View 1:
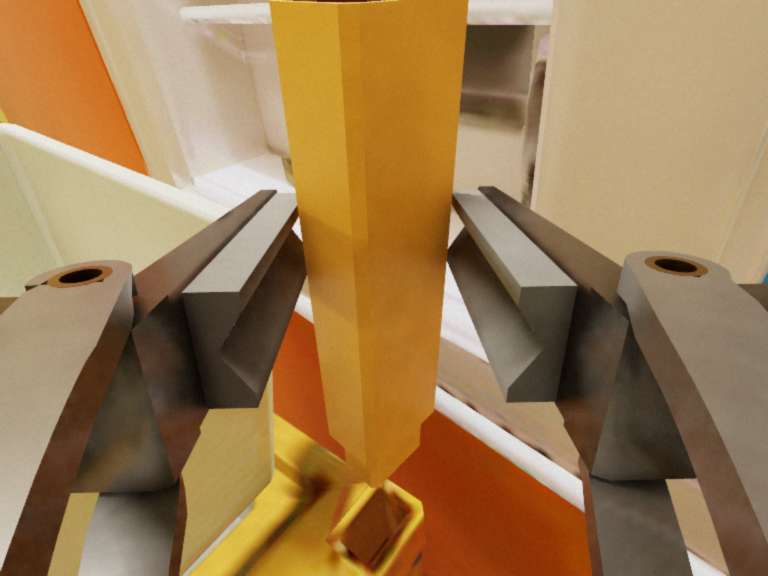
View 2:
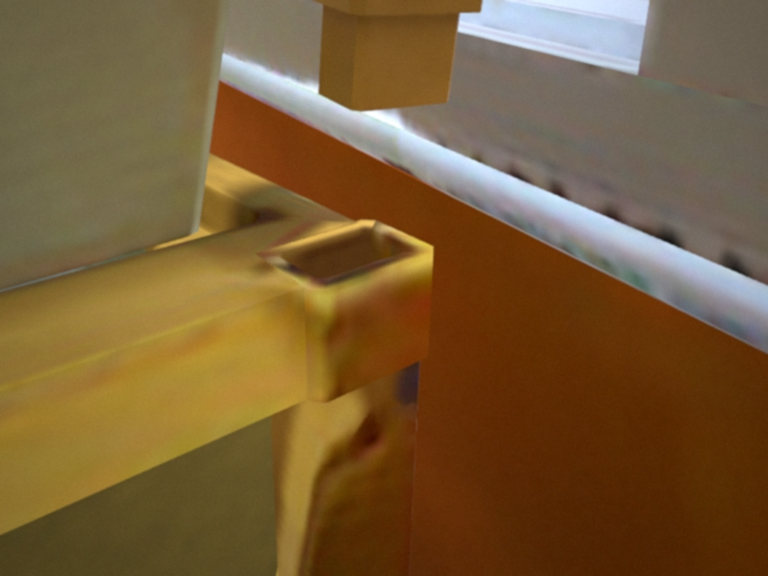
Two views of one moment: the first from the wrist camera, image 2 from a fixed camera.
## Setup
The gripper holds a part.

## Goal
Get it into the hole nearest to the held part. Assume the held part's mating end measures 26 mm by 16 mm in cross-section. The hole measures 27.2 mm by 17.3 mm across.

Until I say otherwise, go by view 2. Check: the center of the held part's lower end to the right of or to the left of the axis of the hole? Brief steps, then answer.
Lower end at (384, 97), hole at (345, 251)
Gap along the axis ≈ 33.9 mm
Pushed straight in, it lands at (381, 240)
Its miss has a component of 36.1 px to the right
Scale that way ≈ 4.29 px/mm
Offset = 36.1 / 4.29 = 8.4 mm
So: Right

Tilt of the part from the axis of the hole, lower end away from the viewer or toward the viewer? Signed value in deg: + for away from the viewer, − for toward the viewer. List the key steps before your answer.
If it were straight, the part would be seen about 77° from end-on
It's seen about 75° from end-on
Its top leans 77 - 75 = 2° toward the viewer, so its lower end points away from the viewer
So: 2

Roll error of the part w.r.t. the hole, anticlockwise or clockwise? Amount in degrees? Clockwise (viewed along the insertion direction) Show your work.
Across its lower end, its midline runs from (334, 101) to (430, 92)
Matched to the hole, that would run from (337, 103) to (427, 91)
So it's rolled about 5° clockwise
So: Clockwise, 5 degrees

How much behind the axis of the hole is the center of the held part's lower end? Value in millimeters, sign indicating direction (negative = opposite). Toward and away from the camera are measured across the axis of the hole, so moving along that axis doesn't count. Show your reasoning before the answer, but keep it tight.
View 2: lower end at (384, 97), hole at (345, 251)
View 1: lower end at (383, 452), hole at (374, 523)
Let g be the gap along the axis, d the offset away from view 2's camera, and s the offset to the right in view 2
s ≈ 8.4 mm
In view 2 it looks 33.8 mm out along the axis: 0.91 g + 0.41 d - 0.01 s = 33.8
In view 1 it looks 21.9 mm out along the axis: 0.46 g + 0.89 d = 21.9
Solving: g = 34.1 mm, d = 7.0 mm
So: 7.0

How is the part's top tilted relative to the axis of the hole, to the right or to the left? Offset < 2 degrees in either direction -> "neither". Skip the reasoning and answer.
Right

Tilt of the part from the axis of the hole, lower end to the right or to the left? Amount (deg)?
Left, 4 degrees
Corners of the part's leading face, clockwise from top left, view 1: (343, 462), (391, 418), (422, 442), (374, 491)
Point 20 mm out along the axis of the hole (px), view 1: (369, 496)
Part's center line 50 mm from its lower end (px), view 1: (381, 355)
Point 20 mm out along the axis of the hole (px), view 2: (345, 168)
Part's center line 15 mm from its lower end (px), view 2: (390, 26)
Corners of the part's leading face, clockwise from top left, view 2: (314, 91), (409, 83), (453, 102), (354, 112)
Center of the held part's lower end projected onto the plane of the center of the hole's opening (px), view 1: (391, 501)

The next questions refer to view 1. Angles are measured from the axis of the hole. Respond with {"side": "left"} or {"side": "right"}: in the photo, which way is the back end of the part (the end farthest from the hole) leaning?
{"side": "right"}
